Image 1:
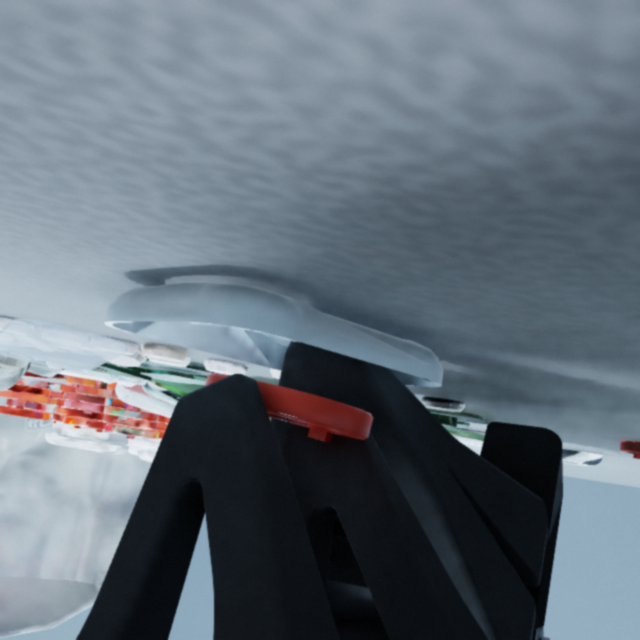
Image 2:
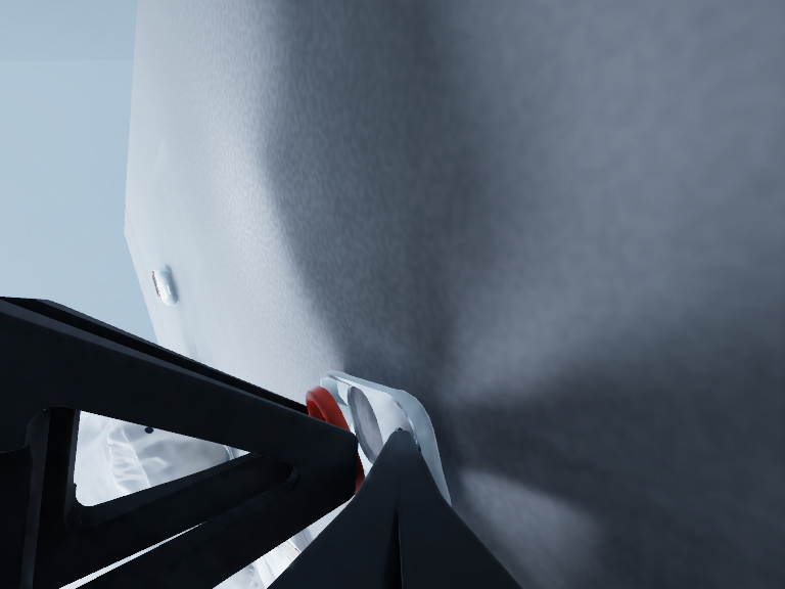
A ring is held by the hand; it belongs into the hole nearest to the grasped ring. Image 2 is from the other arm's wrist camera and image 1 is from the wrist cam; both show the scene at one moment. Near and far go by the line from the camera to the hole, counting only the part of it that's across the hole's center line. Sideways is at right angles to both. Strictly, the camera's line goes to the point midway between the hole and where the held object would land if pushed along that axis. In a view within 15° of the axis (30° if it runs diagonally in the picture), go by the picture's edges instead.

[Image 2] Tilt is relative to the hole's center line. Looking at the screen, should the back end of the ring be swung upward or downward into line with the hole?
upward

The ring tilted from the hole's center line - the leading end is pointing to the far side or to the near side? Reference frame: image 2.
near side

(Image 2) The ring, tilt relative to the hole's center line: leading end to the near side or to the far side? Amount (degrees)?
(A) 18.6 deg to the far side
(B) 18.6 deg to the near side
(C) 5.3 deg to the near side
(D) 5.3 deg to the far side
C

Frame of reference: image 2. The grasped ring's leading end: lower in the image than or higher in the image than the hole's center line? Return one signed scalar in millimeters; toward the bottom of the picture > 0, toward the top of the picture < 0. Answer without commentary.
-5
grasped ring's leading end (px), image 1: [289, 393]
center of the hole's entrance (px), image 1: [282, 354]
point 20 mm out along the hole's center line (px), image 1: [262, 477]
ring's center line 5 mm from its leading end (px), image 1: [280, 424]
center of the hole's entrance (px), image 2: [371, 445]
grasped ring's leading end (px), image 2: [341, 436]
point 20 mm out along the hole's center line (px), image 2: [300, 481]
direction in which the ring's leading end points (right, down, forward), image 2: [0.84, -0.33, 0.43]
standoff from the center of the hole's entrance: 6 mm
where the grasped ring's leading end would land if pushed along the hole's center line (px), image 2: [362, 426]
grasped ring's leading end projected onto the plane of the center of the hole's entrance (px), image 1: [295, 353]

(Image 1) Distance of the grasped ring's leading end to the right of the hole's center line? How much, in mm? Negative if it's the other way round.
2
